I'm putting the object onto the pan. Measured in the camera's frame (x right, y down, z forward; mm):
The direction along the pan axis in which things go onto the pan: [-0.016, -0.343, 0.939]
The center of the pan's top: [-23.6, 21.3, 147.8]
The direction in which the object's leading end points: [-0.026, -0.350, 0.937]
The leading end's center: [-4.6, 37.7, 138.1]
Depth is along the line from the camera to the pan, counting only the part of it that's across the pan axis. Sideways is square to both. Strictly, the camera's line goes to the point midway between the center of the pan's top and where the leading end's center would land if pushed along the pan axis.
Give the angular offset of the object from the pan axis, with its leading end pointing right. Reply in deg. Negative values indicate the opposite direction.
-1
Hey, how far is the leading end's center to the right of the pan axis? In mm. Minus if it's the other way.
20.4
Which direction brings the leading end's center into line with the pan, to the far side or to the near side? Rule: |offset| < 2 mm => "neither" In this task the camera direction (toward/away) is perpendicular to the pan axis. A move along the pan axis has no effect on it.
near side
